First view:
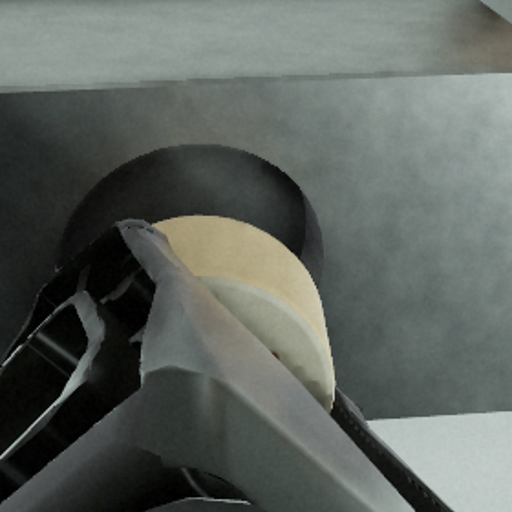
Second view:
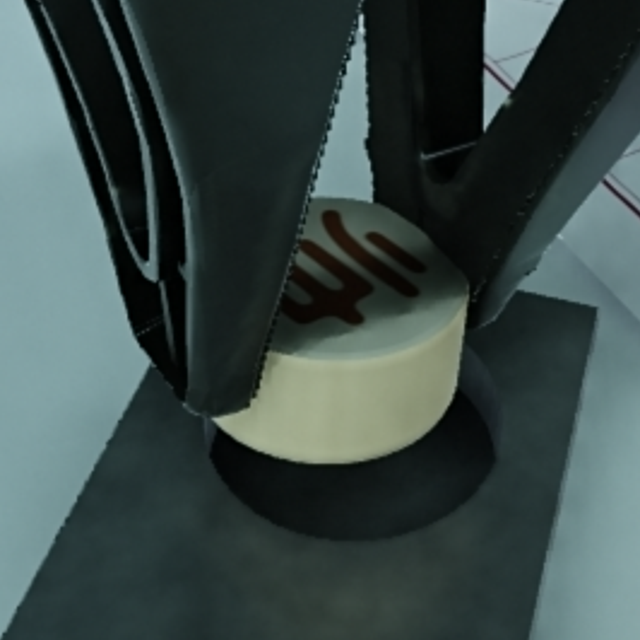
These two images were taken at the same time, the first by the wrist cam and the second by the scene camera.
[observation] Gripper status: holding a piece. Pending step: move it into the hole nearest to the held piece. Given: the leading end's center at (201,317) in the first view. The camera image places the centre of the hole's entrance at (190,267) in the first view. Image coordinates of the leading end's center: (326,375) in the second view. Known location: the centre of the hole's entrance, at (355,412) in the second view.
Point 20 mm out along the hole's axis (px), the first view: (225,379)
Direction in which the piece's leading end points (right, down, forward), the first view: [0.07, -0.33, 0.94]
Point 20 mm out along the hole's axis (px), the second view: (359,268)
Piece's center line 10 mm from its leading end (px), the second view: (330,291)
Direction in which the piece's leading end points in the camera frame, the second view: [-0.11, 0.80, 0.59]
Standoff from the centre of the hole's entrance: 5.1 mm
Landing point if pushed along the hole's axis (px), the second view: (326,409)
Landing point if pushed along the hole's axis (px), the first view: (193,291)
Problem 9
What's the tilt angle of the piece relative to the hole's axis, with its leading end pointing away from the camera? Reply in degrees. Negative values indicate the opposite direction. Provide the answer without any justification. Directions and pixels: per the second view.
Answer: -9
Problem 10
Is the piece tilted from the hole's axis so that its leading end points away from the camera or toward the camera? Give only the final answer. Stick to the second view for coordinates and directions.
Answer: Toward
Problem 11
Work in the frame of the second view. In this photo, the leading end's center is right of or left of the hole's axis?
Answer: Left
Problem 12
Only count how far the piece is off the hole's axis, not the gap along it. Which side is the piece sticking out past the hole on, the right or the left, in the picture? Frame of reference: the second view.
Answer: left
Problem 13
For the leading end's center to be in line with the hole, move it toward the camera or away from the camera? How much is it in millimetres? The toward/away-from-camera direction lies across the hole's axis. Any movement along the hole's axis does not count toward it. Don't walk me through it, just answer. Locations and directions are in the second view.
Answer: 0.4 mm toward
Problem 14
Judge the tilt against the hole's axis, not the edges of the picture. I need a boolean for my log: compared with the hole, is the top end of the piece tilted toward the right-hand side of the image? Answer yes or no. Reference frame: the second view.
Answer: yes
